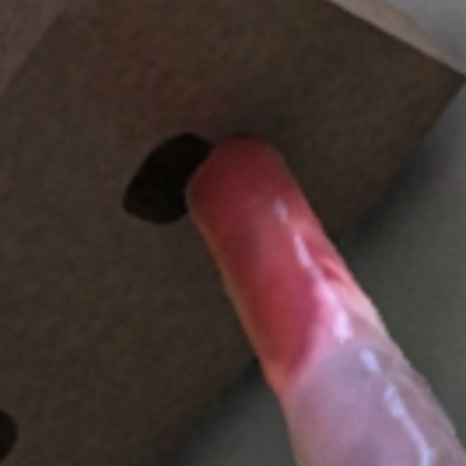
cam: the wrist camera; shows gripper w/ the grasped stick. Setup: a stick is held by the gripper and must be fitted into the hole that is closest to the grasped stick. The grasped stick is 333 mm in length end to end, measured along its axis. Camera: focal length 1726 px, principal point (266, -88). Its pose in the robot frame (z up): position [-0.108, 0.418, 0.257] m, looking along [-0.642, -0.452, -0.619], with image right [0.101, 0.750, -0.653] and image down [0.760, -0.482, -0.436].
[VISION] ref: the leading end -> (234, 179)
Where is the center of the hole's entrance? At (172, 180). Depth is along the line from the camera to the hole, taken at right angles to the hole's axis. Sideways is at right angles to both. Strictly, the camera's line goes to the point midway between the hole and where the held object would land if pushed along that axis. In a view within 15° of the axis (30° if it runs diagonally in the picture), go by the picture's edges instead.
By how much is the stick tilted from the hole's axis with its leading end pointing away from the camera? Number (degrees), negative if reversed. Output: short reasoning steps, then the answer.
If it were straight, the stick would be seen about 45° from end-on
It's seen about 33° from end-on
Its back end leans 45 - 33 = 12° nearer to the camera, so its leading end points further from the camera
=> 12

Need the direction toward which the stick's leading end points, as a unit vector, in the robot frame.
[-0.87, -0.44, -0.22]

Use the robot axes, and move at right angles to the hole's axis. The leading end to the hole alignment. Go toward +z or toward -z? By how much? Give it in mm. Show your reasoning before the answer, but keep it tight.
Move to the right ≈ -9.4 mm, along [-0.42, 0.83, -0.36]
Move further from the camera ≈ -5.6 mm, along [0.16, -0.32, -0.93]
z: -9.4 × -0.36 + -5.6 × -0.93 = 8.6 mm
=> 8.6 mm +z

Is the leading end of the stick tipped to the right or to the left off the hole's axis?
right

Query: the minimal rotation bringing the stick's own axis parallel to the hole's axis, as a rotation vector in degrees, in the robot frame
[-6, 11, 0]

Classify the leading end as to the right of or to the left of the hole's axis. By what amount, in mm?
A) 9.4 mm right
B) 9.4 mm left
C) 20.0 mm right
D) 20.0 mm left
A

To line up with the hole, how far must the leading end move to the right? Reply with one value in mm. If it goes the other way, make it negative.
-9.4

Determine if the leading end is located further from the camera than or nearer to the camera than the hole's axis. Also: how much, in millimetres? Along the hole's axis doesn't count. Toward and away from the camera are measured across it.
5.6 mm further

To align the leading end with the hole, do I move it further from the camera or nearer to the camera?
nearer

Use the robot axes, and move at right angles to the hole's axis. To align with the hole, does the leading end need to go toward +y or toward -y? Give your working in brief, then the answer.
Move to the right ≈ -9.4 mm, along [-0.42, 0.83, -0.36]
Move further from the camera ≈ -5.6 mm, along [0.16, -0.32, -0.93]
y: -9.4 × 0.83 + -5.6 × -0.32 = -6.0 mm
=> -y
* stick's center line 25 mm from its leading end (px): (271, 249)
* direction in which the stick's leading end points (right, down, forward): [-0.27, -0.35, 0.90]
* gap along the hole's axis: 3.6 mm
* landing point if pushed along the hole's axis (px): (226, 168)
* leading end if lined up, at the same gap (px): (180, 191)
